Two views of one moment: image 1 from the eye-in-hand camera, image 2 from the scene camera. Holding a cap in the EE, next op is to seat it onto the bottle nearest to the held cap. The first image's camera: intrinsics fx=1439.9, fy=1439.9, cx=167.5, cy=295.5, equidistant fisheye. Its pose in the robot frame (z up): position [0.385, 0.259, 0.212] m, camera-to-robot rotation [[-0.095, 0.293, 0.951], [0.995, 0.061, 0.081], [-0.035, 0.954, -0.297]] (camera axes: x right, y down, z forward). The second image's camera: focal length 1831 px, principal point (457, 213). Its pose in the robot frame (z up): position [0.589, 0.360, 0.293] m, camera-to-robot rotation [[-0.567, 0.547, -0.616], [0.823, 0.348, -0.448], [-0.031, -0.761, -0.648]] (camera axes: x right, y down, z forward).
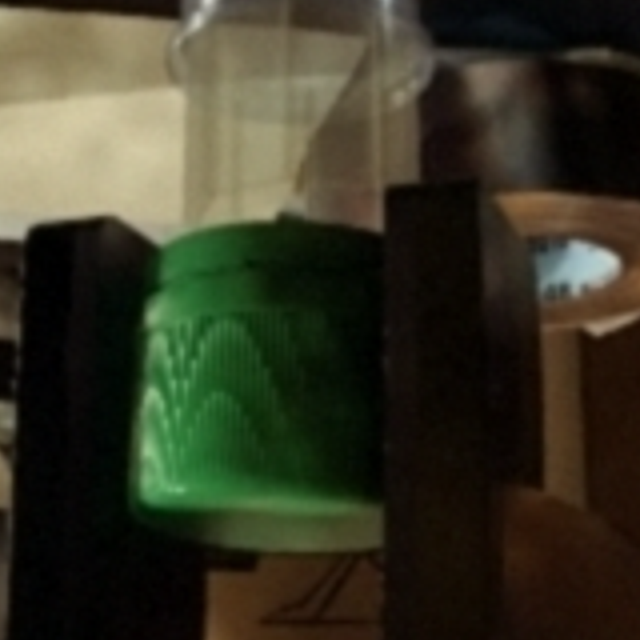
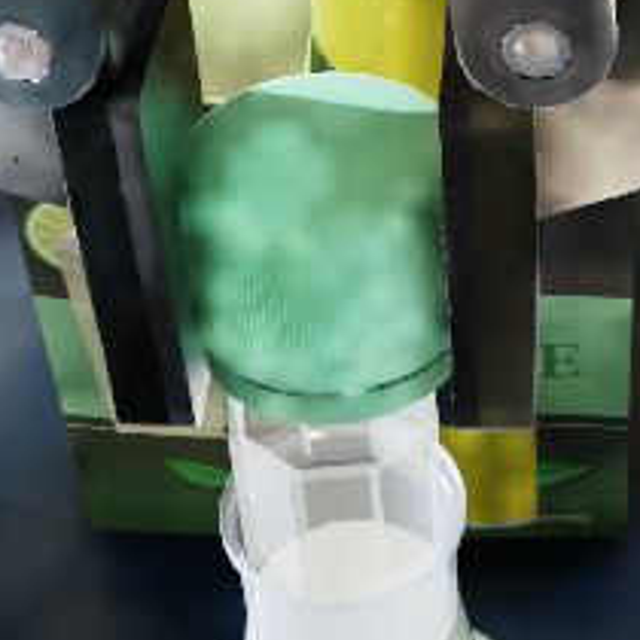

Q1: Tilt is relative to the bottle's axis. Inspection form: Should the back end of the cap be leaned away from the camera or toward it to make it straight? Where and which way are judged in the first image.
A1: The back end should be leaned 3° away from the camera.

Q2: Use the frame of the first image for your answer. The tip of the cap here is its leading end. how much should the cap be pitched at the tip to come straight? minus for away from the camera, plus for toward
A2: +3°

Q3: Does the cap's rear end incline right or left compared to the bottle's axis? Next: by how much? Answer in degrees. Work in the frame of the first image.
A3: left, 1°

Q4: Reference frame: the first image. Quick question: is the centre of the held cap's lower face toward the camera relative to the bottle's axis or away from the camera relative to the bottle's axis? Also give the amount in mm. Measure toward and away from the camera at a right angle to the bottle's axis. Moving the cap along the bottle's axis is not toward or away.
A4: toward, 3 mm

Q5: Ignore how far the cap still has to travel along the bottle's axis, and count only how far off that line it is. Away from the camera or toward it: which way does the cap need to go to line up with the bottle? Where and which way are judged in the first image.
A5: away
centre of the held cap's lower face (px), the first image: (295, 277)
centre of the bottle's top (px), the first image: (300, 221)
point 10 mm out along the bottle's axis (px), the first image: (300, 332)
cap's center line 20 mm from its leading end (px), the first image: (285, 514)
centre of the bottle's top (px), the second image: (332, 400)
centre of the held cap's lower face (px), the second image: (337, 331)
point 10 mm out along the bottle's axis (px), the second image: (323, 323)
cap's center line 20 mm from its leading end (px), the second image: (320, 156)
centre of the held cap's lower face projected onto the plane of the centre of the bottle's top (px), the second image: (342, 378)
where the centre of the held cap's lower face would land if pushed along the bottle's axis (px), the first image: (295, 208)
